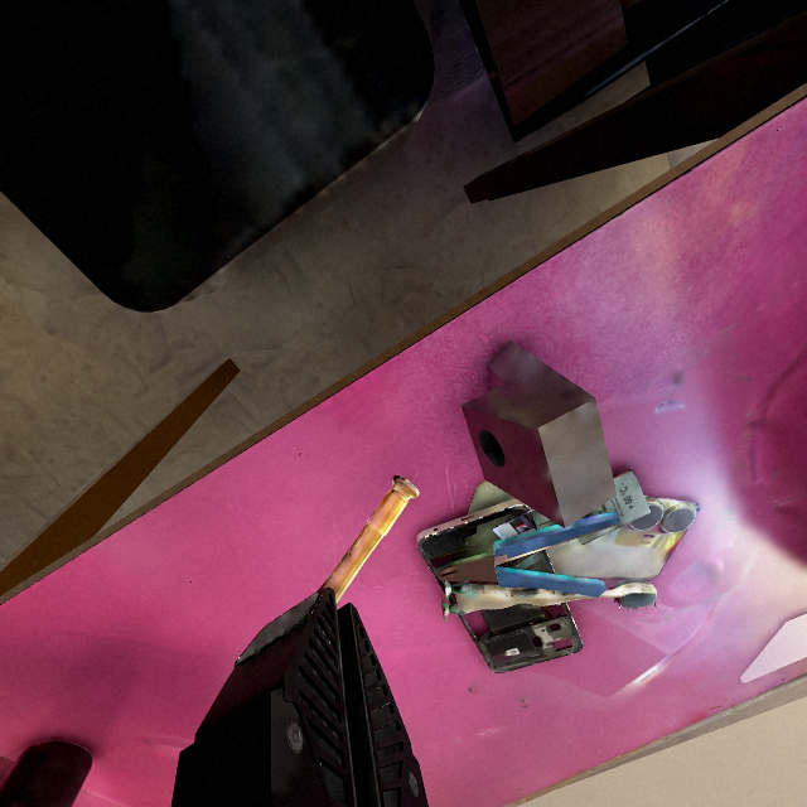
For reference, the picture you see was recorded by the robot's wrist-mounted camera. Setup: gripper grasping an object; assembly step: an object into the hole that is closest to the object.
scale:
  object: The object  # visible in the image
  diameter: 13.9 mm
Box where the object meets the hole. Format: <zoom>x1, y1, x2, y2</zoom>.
<zoom>320, 370, 590, 640</zoom>
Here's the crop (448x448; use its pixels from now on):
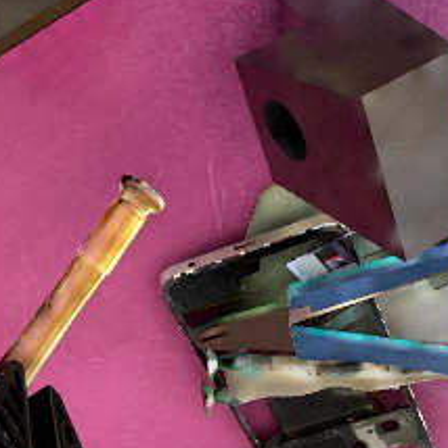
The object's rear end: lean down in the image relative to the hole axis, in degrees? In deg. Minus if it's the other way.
26
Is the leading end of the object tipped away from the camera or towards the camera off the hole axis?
Away
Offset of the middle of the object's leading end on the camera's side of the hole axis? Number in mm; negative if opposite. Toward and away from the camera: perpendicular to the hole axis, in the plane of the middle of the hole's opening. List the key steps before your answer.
Leading end at (145, 188), hole at (284, 130)
Gap along the axis ≈ 36.4 mm
Pushed straight in, it lands at (262, 127)
Its miss has a component of 17.7 px away from the camera
Scale that way ≈ 1.5 px/mm
Offset = 17.7 / 1.5 = 11.8 mm
Answer: -11.8
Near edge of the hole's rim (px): (298, 123)
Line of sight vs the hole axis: 66°
